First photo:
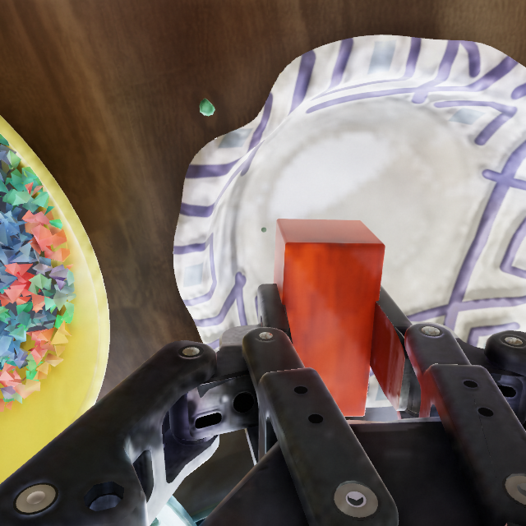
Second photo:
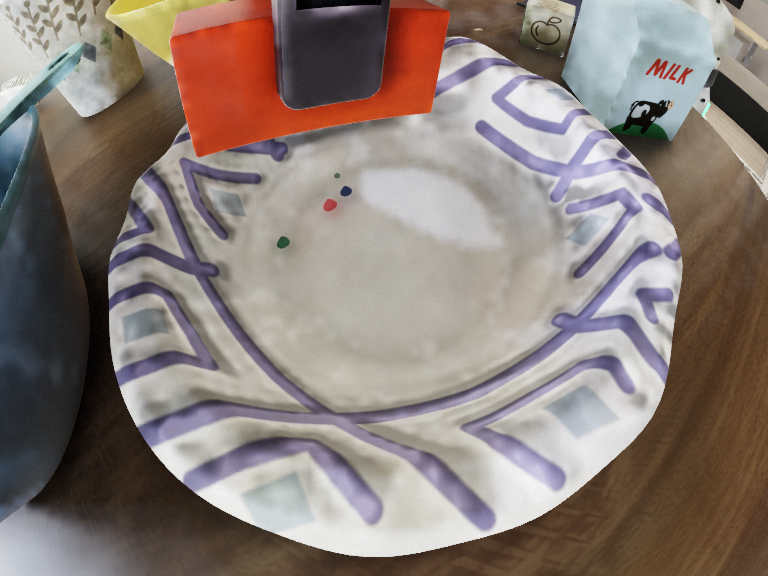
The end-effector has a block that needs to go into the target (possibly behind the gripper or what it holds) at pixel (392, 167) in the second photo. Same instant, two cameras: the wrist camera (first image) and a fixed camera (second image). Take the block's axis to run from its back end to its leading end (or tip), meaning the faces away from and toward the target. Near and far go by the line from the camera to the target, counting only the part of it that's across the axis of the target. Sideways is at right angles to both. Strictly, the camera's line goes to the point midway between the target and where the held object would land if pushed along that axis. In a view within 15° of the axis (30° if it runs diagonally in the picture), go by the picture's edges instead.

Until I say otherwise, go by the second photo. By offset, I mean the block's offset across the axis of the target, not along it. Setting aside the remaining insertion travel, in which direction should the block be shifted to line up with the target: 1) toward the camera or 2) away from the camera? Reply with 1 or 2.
1
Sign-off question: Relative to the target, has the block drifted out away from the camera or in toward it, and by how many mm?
Out away from the camera, 20.6 mm
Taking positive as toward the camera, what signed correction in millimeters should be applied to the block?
+20.6 mm
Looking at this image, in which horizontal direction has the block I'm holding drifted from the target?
To the left.
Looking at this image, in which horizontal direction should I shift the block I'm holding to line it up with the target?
To the right.
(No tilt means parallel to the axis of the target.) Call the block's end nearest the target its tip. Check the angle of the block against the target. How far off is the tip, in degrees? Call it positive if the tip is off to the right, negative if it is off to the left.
-8.8°
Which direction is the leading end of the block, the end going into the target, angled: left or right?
left
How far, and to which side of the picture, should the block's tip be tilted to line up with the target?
8.8° to the right
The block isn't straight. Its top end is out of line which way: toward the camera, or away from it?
away
